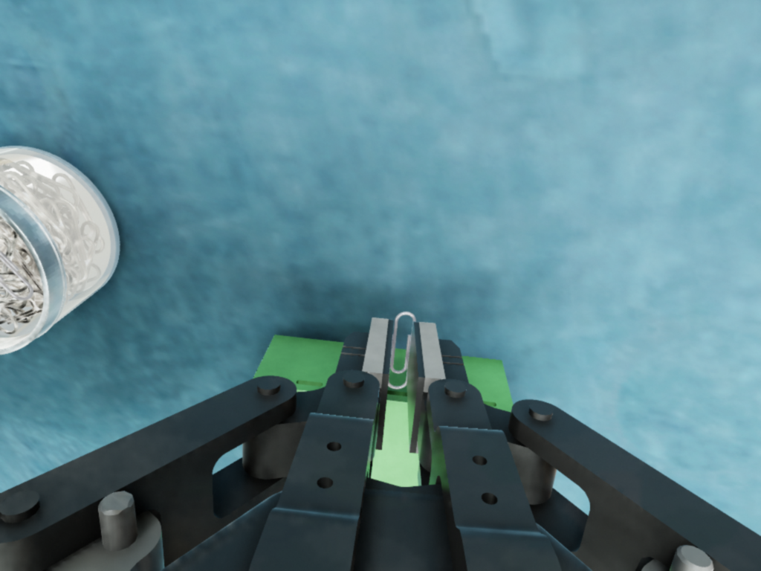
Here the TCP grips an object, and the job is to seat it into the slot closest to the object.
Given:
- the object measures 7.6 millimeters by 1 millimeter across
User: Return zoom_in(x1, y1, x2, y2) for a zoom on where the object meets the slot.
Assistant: zoom_in(320, 320, 440, 440)
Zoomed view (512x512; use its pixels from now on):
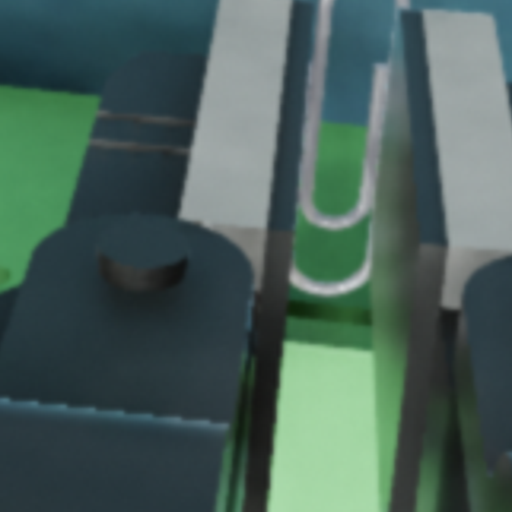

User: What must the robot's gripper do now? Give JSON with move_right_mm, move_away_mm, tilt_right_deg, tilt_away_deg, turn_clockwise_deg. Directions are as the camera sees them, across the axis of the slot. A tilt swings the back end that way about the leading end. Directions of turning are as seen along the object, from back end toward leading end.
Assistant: {"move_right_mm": 0.0, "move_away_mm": -0.2, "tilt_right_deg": 1, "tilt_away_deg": 0, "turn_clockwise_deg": 8}

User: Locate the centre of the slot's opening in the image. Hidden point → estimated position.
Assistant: (323, 312)

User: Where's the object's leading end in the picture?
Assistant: (325, 294)

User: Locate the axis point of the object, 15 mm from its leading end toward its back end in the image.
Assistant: (343, 130)

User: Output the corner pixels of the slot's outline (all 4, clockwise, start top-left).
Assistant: (268, 297), (380, 310), (379, 327), (266, 314)

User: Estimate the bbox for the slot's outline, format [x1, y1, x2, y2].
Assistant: [266, 297, 380, 327]

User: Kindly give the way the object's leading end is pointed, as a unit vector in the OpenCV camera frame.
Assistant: [-0.07, 0.90, 0.44]

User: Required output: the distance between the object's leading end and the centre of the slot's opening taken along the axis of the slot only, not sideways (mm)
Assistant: 1 mm

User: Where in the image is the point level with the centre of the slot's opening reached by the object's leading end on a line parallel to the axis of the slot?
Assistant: (323, 310)

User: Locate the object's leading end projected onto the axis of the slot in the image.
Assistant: (325, 296)

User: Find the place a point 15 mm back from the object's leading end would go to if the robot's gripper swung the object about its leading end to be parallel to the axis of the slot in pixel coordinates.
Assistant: (346, 130)
